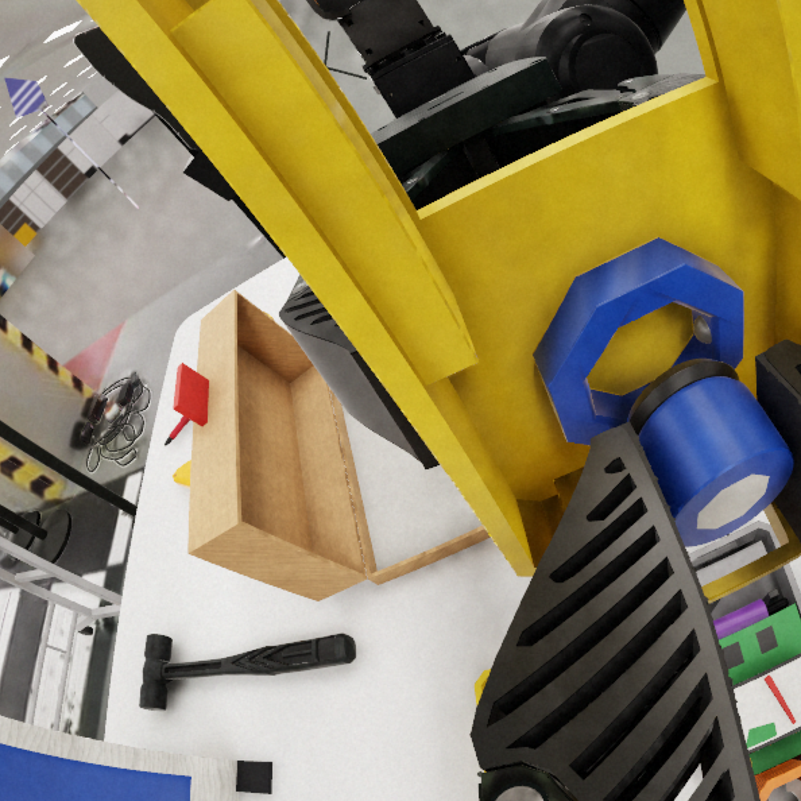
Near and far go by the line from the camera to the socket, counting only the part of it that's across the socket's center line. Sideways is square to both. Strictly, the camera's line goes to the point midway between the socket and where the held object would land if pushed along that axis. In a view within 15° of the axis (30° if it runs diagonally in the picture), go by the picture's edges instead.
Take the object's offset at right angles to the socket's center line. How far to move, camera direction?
5 mm toward the camera.
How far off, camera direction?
5 mm too far from the camera.
